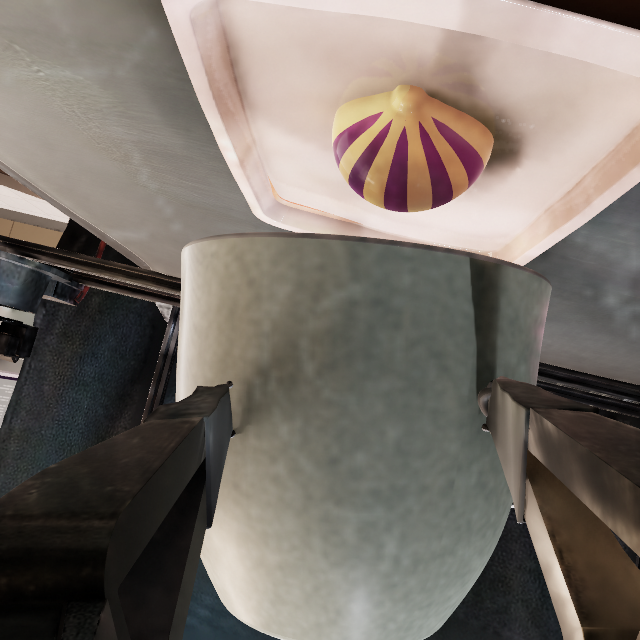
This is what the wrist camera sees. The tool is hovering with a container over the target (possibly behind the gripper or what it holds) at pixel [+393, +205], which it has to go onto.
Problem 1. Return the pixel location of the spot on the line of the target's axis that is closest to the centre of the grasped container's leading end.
[377, 274]

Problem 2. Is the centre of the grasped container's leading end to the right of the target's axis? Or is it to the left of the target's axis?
left

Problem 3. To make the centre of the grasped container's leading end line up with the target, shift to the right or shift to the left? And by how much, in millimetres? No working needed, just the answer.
5.3 mm right

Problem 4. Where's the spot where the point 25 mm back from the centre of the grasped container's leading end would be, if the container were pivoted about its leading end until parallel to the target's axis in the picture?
[345, 341]

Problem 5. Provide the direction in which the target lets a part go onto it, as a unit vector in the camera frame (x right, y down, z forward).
[0.24, -0.96, 0.13]

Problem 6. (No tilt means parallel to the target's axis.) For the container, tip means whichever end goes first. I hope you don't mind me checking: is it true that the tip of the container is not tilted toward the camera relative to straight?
No

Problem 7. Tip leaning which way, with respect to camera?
Toward the camera.

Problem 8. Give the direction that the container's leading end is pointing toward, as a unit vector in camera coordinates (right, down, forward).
[0.10, -0.99, 0.07]

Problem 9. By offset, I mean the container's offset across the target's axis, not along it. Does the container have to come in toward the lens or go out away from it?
in

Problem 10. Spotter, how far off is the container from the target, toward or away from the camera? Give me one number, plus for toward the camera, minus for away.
-3.2 mm

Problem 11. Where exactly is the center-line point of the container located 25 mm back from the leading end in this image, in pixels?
[355, 343]

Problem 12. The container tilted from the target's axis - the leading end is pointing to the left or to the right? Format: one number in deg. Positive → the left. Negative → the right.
+8

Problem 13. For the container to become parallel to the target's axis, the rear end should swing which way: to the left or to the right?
left

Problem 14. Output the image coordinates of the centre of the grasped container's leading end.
[362, 272]

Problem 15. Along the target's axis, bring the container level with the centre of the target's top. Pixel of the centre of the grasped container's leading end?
[378, 205]

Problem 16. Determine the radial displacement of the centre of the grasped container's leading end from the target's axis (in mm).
6.2
